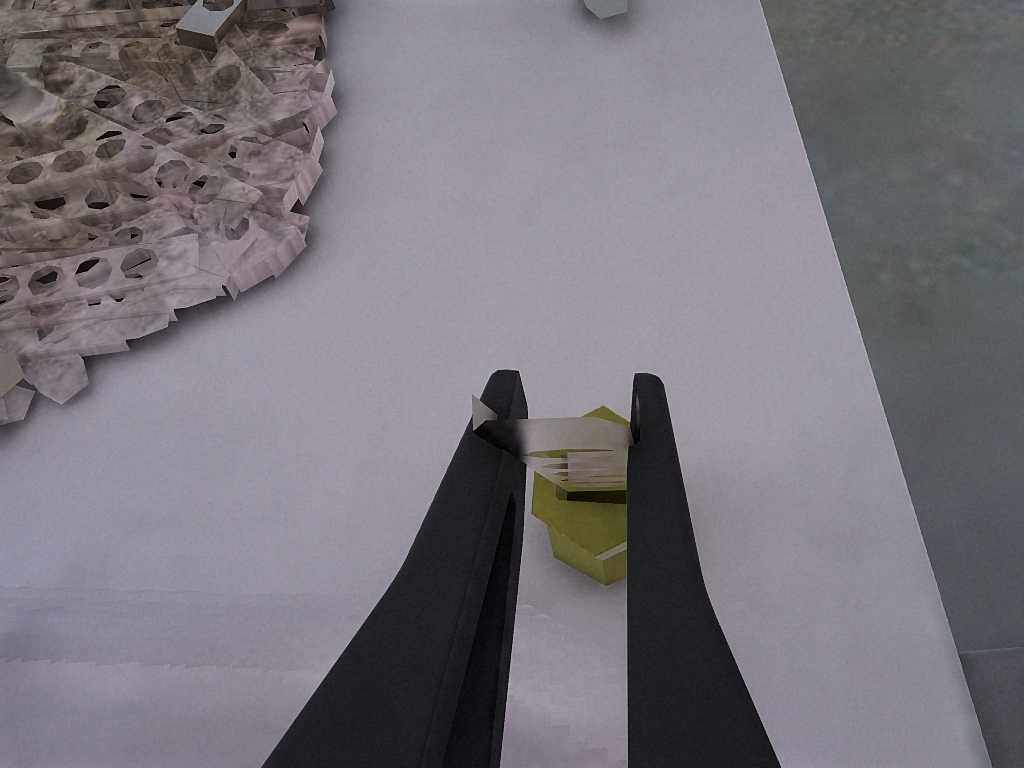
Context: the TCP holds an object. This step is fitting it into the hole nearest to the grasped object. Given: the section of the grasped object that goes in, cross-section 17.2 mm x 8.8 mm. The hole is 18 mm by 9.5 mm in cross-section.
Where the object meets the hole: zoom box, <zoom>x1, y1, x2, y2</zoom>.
<zoom>530, 400, 710, 580</zoom>
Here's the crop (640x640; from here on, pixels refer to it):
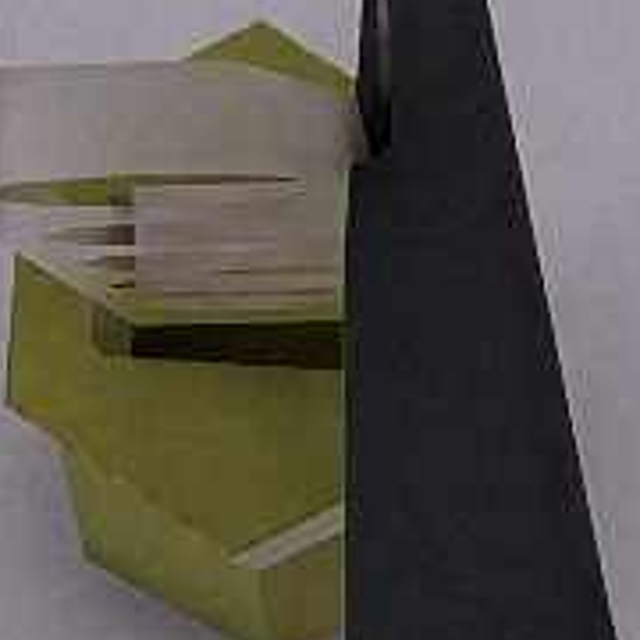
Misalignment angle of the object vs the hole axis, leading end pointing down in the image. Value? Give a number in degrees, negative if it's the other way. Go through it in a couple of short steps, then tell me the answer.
Leading end at [273, 252]
50 mm back along its center line: [212, 137]
If it were straight, that would be at [222, 126]
The difference has a component of 10.9 px down in the image
At about 22.58 px/mm, that's 10.9 / 22.58 = 0.5 mm
Its back end leans asin(0.5 / 50) = 1° that way, so its leading end points up in the image
Final answer: -1
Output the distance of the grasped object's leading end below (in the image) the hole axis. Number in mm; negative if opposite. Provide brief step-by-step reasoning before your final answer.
Leading end at [273, 252], hole at [245, 283]
Gap along the axis ≈ 8.4 mm
Pushed straight in, it lands at [279, 268]
Its miss has a component of 14.5 px up in the image
Scale that way ≈ 16.92 px/mm
Offset = 14.5 / 16.92 = 0.9 mm
Final answer: -0.9
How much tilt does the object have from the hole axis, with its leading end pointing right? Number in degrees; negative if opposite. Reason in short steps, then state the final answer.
Leading end at [273, 252]
50 mm back along its center line: [212, 137]
If it were straight, that would be at [222, 126]
The difference has a component of 10.3 px left
At about 22.81 px/mm, that's 10.3 / 22.81 = 0.5 mm
Its back end leans asin(0.5 / 50) = 1° that way, so its leading end points right
Final answer: 1
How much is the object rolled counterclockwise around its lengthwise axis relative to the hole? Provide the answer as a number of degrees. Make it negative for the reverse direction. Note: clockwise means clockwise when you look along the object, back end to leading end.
5
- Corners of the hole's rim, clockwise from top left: [99, 194], [402, 212], [394, 374], [88, 354]
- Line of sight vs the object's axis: 7°
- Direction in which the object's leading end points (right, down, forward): [0.14, 0.18, 0.97]
